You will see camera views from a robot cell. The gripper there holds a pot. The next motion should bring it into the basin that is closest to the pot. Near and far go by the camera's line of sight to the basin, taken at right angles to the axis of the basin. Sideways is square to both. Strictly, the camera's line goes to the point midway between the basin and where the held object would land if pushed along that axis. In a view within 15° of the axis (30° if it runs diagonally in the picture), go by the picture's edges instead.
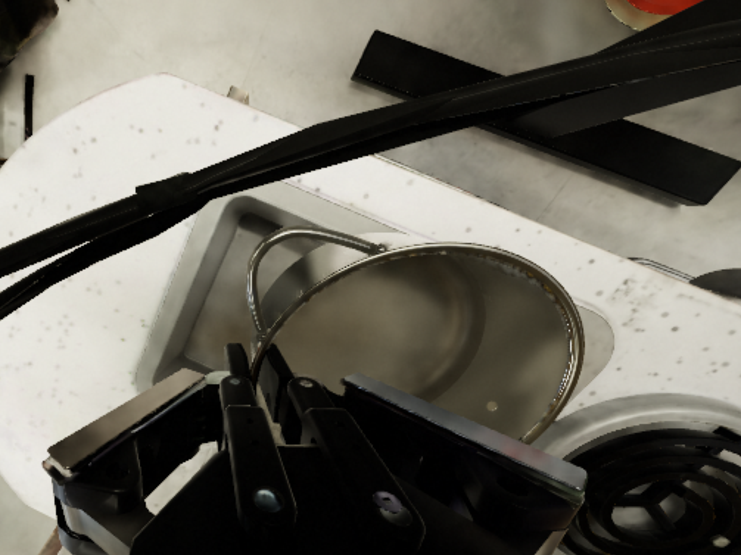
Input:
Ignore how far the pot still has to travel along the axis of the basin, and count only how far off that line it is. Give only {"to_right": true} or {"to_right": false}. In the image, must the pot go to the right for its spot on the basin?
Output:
{"to_right": false}
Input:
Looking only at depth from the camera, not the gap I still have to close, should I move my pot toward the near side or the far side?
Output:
Toward the far side.
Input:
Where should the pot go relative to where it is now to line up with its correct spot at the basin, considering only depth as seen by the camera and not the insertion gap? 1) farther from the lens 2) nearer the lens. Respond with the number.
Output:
1
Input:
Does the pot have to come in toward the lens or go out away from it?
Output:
out
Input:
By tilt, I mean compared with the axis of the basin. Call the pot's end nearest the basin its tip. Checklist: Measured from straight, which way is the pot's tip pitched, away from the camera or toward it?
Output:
The tip is pitched 10° toward the camera.
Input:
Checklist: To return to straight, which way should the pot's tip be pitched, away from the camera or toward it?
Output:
The tip should be pitched 10° away from the camera.
